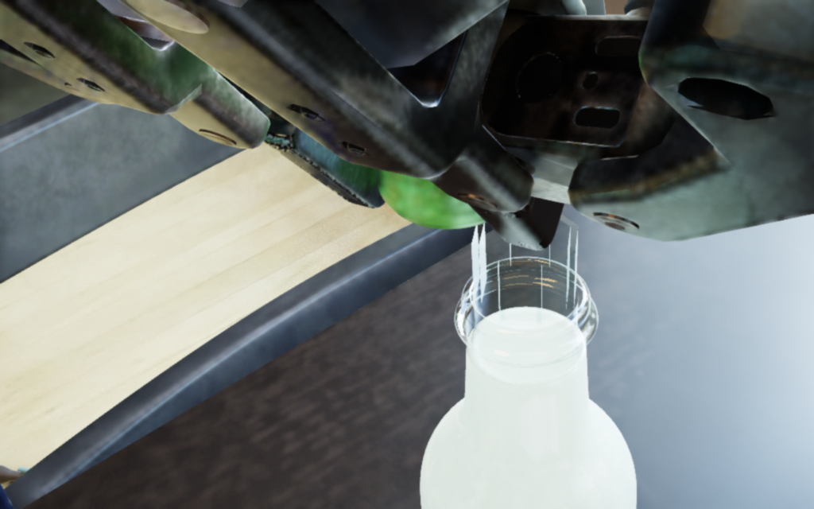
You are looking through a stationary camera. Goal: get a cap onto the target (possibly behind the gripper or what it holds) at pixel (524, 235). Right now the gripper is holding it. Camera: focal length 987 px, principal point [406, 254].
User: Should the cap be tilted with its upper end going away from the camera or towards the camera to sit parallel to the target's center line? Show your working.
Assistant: If it were straight, the cap would be seen about 58° from end-on
It's seen about 49° from end-on
Its upper end leans 58 - 49 = 9° towards the camera, so its leading end points away from the camera
=> Away
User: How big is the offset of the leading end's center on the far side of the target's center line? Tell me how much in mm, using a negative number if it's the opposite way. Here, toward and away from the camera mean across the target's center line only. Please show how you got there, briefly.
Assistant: Leading end at [453, 178], target at [524, 235]
Gap along the axis ≈ 19.5 mm
Pushed straight on, it lands at [458, 270]
Its miss has a component of 33.5 px towards the camera
Scale that way ≈ 3.29 px/mm
Offset = 33.5 / 3.29 = 10.2 mm
=> -10.2
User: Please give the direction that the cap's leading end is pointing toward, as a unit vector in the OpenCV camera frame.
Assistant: [0.09, 0.69, 0.71]
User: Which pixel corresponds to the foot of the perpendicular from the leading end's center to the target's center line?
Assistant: [524, 144]
